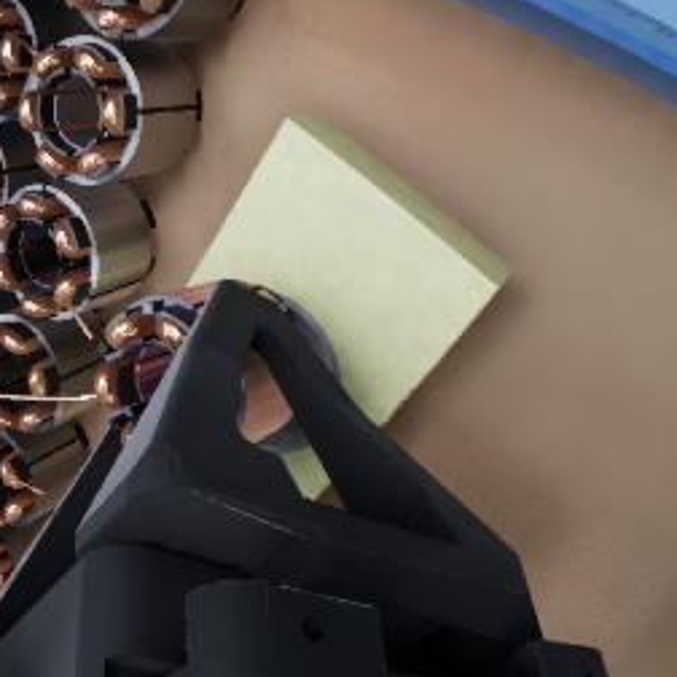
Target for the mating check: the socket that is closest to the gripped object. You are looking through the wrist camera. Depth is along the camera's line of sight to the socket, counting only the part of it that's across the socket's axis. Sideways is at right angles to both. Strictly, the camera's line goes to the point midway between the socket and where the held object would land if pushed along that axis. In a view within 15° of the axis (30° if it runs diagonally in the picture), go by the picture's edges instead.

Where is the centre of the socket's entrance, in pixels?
[260, 373]
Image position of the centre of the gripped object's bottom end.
[247, 355]
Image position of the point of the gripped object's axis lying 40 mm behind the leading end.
[132, 399]
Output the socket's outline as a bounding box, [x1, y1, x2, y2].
[193, 296, 333, 446]
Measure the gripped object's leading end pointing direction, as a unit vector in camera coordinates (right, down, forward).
[0.64, -0.15, 0.75]
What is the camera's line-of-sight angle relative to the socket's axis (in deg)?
35°
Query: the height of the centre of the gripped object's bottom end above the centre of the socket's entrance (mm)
7.2 mm
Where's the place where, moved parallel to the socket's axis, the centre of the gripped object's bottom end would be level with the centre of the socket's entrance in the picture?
[262, 346]
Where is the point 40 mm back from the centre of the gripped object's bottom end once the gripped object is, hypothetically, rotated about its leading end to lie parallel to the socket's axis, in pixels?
[144, 417]
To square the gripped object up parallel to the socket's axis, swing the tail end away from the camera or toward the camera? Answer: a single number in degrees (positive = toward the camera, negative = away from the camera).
1
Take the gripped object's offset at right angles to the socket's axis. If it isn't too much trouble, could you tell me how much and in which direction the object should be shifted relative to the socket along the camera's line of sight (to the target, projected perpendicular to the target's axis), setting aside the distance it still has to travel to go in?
4.8 mm away from the camera
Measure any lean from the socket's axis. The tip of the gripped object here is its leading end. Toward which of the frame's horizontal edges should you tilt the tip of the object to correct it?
Toward the top edge
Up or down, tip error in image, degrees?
Down 6°
